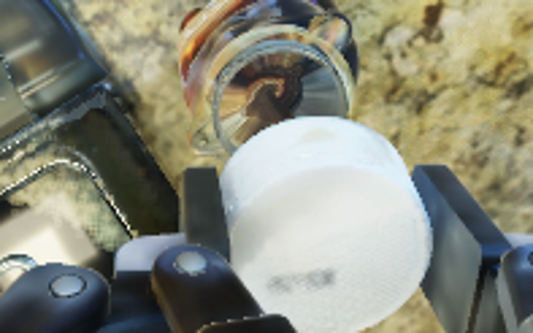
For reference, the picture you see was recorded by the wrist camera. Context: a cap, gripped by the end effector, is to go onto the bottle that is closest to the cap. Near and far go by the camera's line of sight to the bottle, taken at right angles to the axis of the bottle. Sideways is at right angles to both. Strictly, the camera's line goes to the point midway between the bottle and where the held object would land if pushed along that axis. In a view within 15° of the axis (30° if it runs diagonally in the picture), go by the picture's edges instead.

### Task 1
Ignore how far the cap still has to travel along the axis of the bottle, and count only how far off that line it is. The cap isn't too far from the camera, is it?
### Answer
Yes, it is.

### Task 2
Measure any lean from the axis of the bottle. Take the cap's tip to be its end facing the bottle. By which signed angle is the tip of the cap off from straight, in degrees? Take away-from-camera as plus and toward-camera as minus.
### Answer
-11.0°

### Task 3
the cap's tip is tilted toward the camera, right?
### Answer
yes
